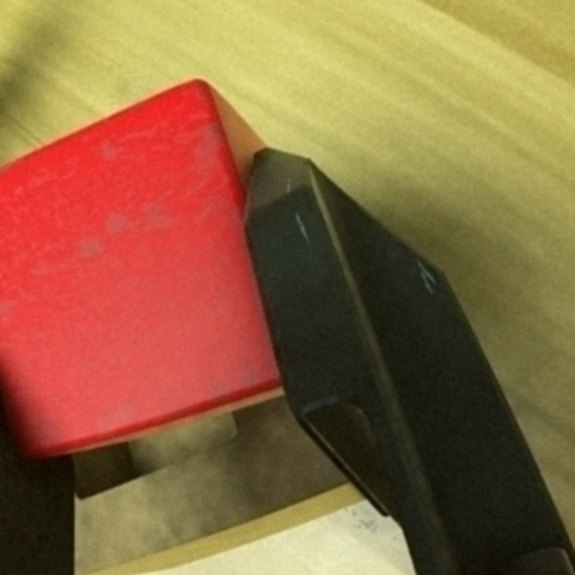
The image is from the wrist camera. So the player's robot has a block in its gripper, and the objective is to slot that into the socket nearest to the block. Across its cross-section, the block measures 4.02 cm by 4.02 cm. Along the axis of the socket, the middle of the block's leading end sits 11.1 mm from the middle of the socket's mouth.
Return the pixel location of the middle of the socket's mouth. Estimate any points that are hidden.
(126, 377)
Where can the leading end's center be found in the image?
(209, 298)
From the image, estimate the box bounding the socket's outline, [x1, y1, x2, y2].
[40, 246, 239, 501]
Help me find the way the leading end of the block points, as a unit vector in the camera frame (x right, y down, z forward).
[0.30, 0.21, 0.93]
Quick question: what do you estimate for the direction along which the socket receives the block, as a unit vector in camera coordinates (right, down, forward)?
[0.50, 0.33, 0.80]
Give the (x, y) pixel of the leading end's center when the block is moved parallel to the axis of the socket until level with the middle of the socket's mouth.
(241, 311)
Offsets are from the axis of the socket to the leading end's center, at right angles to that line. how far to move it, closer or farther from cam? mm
farther, 22.2 mm
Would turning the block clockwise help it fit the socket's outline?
No.
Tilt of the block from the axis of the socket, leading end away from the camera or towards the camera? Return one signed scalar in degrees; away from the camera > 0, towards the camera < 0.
14
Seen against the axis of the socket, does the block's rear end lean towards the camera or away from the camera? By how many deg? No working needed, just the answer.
14° towards
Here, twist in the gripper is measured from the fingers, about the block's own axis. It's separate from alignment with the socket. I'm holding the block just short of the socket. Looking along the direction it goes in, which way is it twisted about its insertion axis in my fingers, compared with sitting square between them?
Clockwise
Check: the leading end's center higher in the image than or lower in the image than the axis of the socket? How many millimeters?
18.9 mm higher
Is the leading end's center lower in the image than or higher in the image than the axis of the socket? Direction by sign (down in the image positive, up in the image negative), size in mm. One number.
-18.9
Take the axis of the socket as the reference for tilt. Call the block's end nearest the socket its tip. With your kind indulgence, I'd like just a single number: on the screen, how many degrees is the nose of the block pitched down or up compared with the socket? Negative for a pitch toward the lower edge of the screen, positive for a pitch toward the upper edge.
+5°
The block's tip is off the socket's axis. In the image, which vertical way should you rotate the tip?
Down
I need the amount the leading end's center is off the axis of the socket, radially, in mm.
29.1
